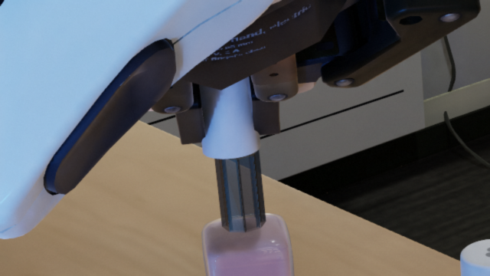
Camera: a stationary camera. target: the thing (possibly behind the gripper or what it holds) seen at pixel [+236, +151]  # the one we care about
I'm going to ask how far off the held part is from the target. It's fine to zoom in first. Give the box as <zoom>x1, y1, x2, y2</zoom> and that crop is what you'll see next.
<zoom>170, 80, 280, 190</zoom>
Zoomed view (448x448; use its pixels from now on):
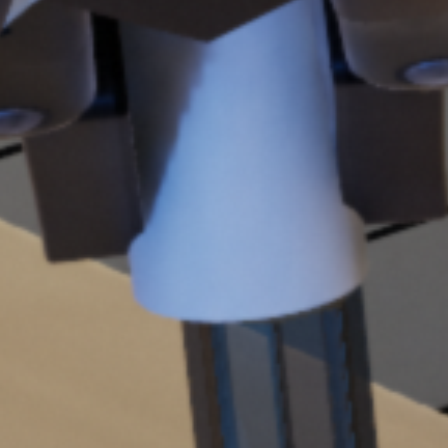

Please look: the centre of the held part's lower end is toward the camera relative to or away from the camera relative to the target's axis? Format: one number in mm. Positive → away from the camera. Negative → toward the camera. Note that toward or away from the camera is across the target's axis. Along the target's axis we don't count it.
2.2

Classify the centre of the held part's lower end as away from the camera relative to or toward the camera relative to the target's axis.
Away

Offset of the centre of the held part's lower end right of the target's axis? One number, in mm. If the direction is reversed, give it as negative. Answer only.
-1.4
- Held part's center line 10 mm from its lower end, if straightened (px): (237, 156)
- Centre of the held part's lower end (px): (251, 281)
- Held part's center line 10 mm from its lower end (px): (236, 155)
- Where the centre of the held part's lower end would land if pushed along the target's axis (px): (251, 284)
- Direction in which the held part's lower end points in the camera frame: [0.11, 0.94, 0.32]
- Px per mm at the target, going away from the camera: 4.7
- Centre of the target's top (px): (270, 292)
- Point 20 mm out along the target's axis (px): (243, 38)
